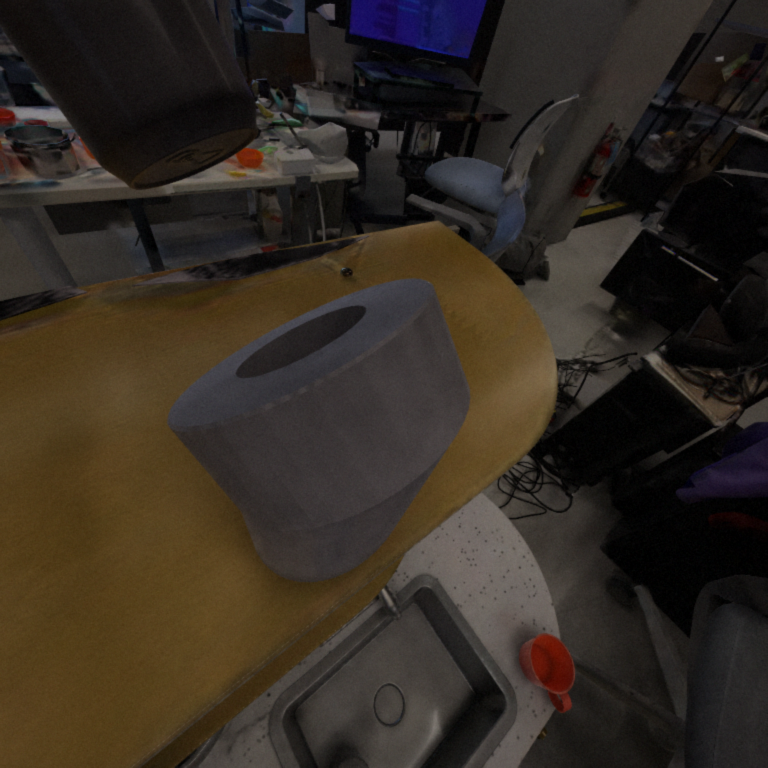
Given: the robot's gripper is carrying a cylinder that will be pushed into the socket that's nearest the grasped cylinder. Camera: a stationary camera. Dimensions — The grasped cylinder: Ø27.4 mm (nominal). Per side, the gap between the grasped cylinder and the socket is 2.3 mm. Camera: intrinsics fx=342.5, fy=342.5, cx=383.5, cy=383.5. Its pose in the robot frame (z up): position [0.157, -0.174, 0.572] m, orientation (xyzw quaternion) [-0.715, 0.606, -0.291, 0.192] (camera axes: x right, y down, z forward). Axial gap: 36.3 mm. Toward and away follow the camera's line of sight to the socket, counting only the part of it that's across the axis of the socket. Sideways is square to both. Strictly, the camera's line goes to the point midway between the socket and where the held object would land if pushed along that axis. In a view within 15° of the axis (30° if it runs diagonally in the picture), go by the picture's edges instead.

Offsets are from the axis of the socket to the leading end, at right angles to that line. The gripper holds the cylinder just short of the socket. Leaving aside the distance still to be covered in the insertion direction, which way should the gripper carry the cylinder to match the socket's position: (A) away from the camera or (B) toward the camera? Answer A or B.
A
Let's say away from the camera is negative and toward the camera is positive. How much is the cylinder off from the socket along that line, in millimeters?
+2.1 mm
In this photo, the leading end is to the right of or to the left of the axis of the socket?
Left
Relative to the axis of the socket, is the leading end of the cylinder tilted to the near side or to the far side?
Far side
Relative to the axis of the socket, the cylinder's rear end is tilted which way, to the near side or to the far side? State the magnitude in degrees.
Near side, 5°
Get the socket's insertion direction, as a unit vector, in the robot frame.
[-0.31, -0.57, -0.76]
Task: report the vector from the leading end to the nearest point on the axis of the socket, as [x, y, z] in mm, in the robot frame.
[2.0, 0.1, -0.9]
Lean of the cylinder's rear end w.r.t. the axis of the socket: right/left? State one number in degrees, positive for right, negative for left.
-1
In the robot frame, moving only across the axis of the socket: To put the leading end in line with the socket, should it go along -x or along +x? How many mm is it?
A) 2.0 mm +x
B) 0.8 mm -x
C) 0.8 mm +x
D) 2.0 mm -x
A
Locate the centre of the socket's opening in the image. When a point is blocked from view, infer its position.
(301, 338)
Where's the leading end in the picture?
(197, 160)
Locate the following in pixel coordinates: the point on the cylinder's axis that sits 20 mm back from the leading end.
(108, 9)
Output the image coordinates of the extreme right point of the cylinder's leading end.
(261, 132)
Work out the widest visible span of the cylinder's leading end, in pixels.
146 px
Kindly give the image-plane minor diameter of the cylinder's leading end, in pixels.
31 px
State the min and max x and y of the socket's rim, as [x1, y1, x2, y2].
[236, 305, 366, 378]
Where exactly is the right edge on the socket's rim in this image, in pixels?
(363, 306)
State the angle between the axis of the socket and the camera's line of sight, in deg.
78°
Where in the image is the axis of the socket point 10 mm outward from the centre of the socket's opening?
(278, 297)
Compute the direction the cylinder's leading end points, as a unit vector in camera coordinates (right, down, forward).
[0.38, 0.78, 0.50]
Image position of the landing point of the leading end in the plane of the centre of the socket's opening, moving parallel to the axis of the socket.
(299, 341)
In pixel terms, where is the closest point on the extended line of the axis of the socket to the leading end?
(202, 162)
